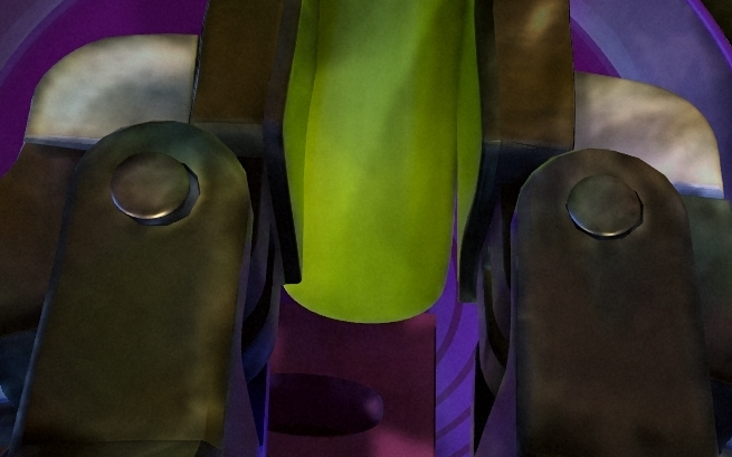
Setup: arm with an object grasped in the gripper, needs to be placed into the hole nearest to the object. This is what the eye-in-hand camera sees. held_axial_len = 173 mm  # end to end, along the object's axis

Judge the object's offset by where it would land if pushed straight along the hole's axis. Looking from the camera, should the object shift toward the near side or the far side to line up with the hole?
Near side
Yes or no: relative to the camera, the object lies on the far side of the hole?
Yes
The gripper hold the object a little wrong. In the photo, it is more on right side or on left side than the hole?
Right side
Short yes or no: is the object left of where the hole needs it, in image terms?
No
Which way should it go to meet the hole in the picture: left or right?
Left
